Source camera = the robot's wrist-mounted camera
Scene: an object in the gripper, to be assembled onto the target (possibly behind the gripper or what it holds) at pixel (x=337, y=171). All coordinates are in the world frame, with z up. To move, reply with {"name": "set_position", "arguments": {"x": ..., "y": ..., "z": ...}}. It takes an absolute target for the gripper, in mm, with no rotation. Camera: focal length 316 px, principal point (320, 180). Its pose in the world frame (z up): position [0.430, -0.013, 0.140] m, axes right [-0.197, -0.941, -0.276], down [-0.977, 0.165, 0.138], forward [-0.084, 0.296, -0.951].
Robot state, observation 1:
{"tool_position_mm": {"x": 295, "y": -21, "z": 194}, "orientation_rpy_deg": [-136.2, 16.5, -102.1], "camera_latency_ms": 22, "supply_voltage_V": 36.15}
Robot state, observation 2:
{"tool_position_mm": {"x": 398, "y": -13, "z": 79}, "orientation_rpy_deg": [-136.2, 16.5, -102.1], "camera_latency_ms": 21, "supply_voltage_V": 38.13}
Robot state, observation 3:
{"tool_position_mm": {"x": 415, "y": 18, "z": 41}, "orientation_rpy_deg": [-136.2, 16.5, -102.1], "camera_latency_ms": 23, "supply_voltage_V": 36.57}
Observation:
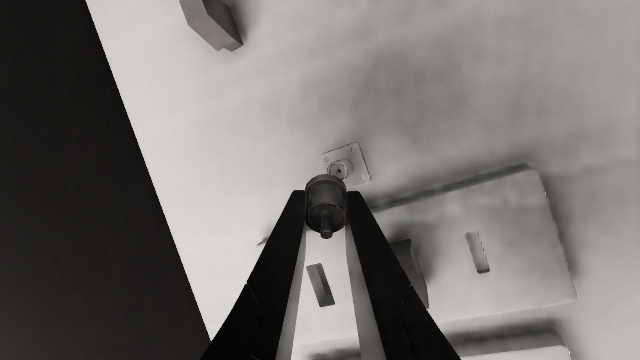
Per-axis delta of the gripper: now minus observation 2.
{"x": 17, "y": 31, "z": -38}

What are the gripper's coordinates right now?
{"x": 415, "y": 18, "z": 41}

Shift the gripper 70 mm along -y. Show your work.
Now at {"x": 415, "y": 18, "z": 41}
Move by {"x": 0, "y": -70, "z": 0}
x: 415 + 0 = 415
y: 18 - 70 = -52
z: 41 + 0 = 41
Answer: {"name": "set_position", "arguments": {"x": 415, "y": -52, "z": 41}}
